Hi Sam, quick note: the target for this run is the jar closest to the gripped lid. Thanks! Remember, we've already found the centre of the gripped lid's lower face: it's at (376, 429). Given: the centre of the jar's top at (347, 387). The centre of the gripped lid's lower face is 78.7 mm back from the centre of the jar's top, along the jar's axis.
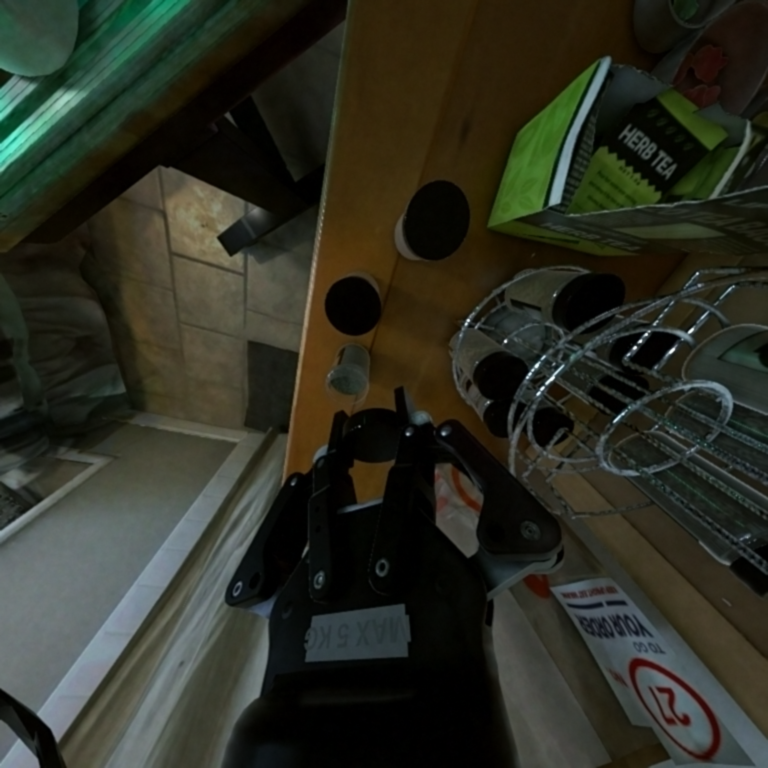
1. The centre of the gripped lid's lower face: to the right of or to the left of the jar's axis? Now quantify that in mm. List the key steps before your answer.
Leading end at (376, 429), jar at (347, 387)
Gap along the axis ≈ 78.7 mm
Pushed straight on, it lands at (375, 377)
Its miss has a component of 27.3 px to the right
Scale that way ≈ 1.0 px/mm
Offset = 27.3 / 1.0 = 27.3 mm
Answer: 27.3 mm right
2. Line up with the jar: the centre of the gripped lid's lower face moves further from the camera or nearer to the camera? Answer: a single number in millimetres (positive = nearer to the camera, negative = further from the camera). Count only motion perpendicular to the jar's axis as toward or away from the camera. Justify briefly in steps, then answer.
Leading end at (376, 429), jar at (347, 387)
Gap along the axis ≈ 78.7 mm
Pushed straight on, it lands at (375, 377)
Its miss has a component of 13.1 px nearer to the camera
Scale that way ≈ 0.87 px/mm
Offset = 13.1 / 0.87 = 15.1 mm
Answer: -15.1
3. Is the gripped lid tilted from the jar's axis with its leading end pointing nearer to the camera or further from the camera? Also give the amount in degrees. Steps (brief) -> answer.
If it were straight, the gripped lid would be seen about 41° from end-on
It's seen about 52° from end-on
Its tail end leans 52 - 41 = 11° further from the camera, so its leading end points nearer to the camera
Answer: 11° nearer
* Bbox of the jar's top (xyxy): [325, 367, 368, 405]
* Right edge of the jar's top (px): (368, 389)
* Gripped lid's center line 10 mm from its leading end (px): (376, 442)
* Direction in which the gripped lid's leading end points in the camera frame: [-0.05, -0.65, 0.76]
